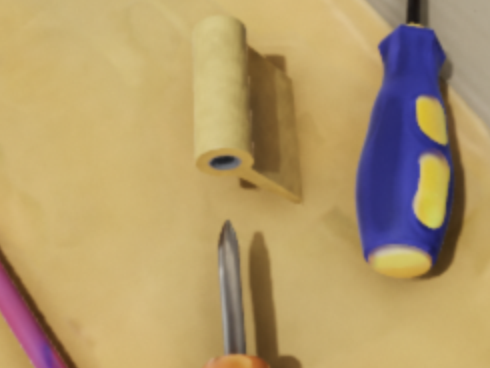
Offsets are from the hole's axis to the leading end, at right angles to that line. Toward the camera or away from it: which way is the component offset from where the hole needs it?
Away

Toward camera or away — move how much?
8.9 mm toward the camera.

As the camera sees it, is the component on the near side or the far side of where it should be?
the far side
